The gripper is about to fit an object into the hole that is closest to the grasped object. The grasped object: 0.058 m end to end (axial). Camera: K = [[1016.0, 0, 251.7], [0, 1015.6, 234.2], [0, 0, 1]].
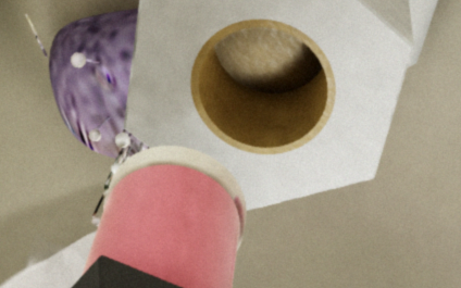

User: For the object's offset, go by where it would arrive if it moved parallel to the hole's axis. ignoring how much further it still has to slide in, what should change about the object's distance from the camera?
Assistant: make it closer

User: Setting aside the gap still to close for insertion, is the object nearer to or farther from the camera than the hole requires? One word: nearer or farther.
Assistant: farther

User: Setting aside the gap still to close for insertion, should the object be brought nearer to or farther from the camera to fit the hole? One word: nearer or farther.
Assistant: nearer

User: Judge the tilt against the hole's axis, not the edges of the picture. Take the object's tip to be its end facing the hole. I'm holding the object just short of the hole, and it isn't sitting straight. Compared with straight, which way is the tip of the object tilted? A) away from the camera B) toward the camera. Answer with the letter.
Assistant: B

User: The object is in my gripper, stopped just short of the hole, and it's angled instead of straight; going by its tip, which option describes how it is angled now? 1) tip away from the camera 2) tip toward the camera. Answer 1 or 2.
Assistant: 2

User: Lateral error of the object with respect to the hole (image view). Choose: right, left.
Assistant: Left

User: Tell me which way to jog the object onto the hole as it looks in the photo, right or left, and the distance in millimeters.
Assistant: Right, 9 millimeters
